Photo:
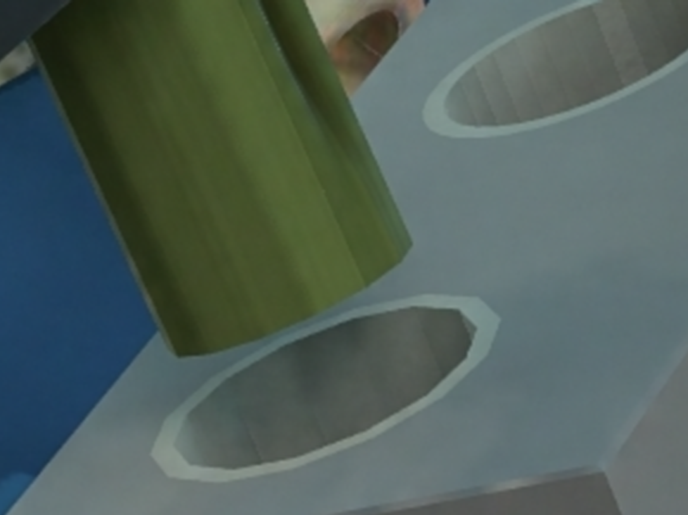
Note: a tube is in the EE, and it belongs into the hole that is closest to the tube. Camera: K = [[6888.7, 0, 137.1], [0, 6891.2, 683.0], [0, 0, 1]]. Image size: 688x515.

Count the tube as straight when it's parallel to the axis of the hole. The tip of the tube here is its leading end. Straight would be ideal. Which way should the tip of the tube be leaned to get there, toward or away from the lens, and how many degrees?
Away from the lens, 7.6°
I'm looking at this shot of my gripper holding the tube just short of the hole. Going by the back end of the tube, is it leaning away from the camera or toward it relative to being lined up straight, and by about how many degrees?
Away from the camera, 7.6°
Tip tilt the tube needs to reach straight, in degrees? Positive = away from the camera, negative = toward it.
+7.6°
